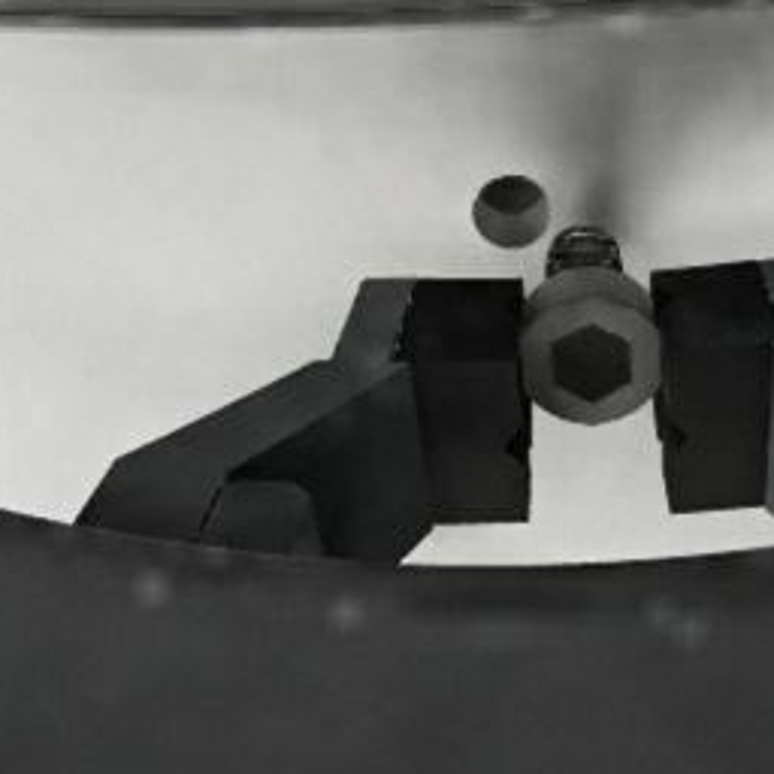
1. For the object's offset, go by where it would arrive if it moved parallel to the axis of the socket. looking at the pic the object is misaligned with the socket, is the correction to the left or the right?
to the left

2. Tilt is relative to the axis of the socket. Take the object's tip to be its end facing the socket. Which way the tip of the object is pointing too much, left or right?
It points too much to the right.

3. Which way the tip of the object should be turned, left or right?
It should be turned to the left.

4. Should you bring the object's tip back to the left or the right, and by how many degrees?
The left, 3°

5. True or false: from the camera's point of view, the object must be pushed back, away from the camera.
False

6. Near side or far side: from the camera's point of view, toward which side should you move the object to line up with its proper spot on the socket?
Near side
